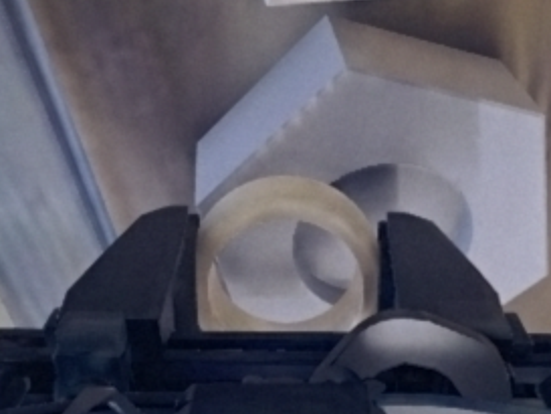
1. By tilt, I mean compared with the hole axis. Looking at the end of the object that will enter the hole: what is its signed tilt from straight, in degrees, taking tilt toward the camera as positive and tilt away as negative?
-12°
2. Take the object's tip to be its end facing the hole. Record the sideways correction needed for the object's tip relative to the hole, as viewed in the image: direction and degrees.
Left, 2°
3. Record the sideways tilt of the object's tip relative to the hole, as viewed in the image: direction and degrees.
Right, 2°
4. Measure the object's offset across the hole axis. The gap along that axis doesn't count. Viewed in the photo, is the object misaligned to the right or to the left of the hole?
Left
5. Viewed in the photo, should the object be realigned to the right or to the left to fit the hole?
Right
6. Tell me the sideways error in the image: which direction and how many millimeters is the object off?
Left, 23.0 mm
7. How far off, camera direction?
8.1 mm too close to the camera.
